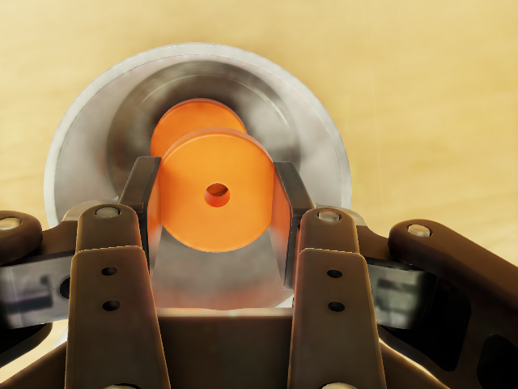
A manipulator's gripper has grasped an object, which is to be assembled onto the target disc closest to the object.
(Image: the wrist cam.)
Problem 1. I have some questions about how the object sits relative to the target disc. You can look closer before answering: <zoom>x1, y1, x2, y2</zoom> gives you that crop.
<zoom>80, 40, 340, 300</zoom>
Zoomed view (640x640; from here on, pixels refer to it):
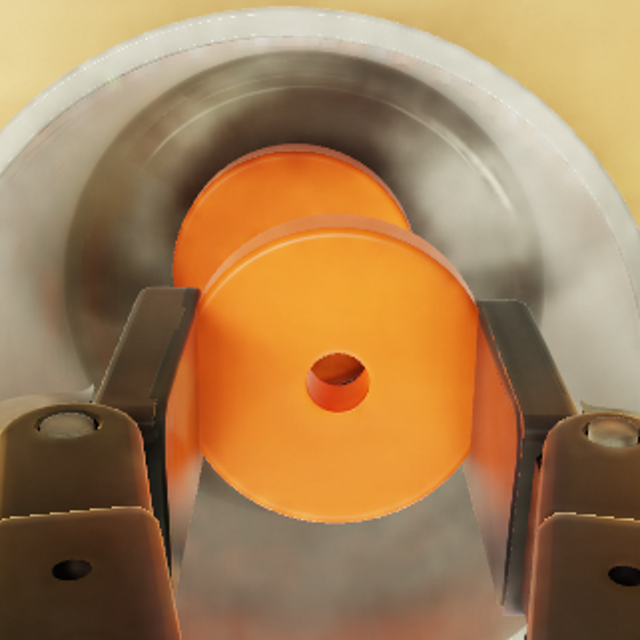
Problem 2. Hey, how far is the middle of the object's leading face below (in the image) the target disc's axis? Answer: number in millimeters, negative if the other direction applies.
+2.8
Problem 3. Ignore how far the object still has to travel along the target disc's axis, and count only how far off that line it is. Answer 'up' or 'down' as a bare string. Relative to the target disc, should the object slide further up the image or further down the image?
up
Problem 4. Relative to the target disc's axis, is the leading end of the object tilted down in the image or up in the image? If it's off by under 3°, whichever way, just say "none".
none
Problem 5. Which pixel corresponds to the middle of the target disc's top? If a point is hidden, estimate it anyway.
(296, 276)
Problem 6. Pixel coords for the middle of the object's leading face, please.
(337, 357)
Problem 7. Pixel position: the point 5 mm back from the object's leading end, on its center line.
(338, 369)
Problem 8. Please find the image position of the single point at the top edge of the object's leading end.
(334, 210)
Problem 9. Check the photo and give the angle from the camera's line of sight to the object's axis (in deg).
17.3°
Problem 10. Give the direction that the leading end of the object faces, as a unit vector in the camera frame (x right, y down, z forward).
[-0.08, -0.31, 0.95]
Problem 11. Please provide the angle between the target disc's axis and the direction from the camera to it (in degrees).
13.2°
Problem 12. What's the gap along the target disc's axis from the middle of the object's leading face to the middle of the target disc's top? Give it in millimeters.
Can't tell exactly when looking along the axis: probably 25 to 44 mm. A look from the side would settle it.
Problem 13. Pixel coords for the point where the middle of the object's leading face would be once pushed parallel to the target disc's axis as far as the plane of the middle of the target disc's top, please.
(338, 293)
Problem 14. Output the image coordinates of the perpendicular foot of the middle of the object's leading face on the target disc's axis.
(287, 337)
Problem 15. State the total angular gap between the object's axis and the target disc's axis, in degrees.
0.7°
